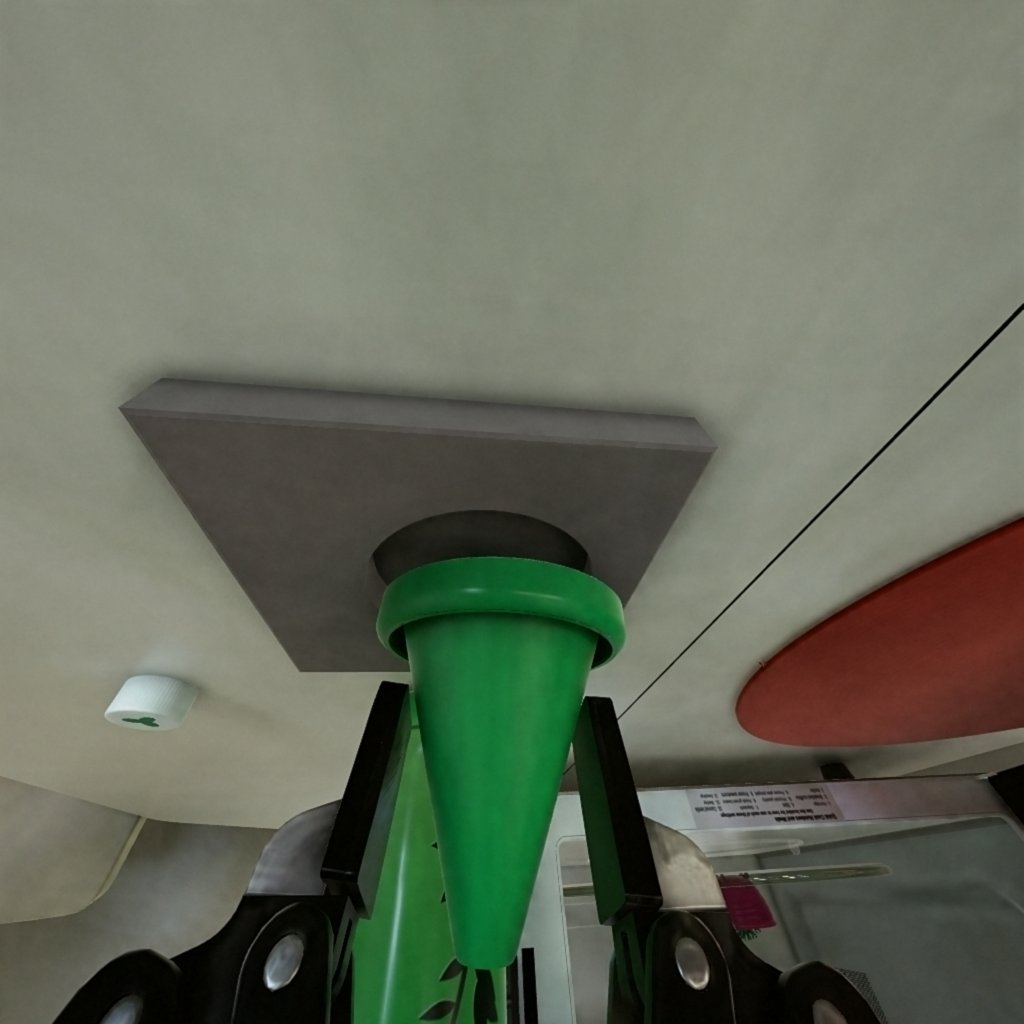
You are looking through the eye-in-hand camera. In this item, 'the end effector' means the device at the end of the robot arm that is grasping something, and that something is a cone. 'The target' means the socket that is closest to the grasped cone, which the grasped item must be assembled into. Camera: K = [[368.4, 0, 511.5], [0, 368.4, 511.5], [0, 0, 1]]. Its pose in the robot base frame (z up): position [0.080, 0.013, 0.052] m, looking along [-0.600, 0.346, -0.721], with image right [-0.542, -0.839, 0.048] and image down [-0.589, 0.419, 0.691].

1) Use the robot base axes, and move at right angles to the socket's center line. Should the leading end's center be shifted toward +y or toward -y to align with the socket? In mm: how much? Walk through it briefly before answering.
Move to the right ≈ -6.2 mm, along [-0.57, -0.82, 0.00]
Move away from the viewer ≈ 0.0 mm, along [-0.82, 0.57, 0.00]
y: -6.2 × -0.82 + 0.0 × 0.57 = 5.1 mm
Answer: 5.1 mm +y
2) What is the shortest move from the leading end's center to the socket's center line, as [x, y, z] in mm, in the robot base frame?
[3.5, 5.1, 0.0]
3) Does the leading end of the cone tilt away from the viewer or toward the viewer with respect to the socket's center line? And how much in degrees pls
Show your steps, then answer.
If it were straight, the cone would be seen about 59° from end-on
It's seen about 69° from end-on
Its back end leans 69 - 59 = 10° away from the viewer, so its leading end points toward the viewer
Answer: 10 deg toward
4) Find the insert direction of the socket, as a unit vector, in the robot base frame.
[0.00, 0.00, -1.00]
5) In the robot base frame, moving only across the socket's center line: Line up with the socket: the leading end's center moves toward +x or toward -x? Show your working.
Move to the right ≈ -6.2 mm, along [-0.57, -0.82, 0.00]
Move away from the viewer ≈ 0.0 mm, along [-0.82, 0.57, 0.00]
x: -6.2 × -0.57 + 0.0 × -0.82 = 3.5 mm
Answer: +x
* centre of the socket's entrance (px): (482, 591)
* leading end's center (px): (502, 613)
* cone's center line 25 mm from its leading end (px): (497, 706)
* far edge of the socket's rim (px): (484, 644)
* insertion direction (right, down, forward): [-0.05, -0.69, 0.72]
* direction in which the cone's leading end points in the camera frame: [0.03, -0.80, 0.60]
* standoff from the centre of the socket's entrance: 8.2 mm
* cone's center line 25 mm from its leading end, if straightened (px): (505, 701)
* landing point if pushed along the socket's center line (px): (501, 590)
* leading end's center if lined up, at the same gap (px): (481, 614)
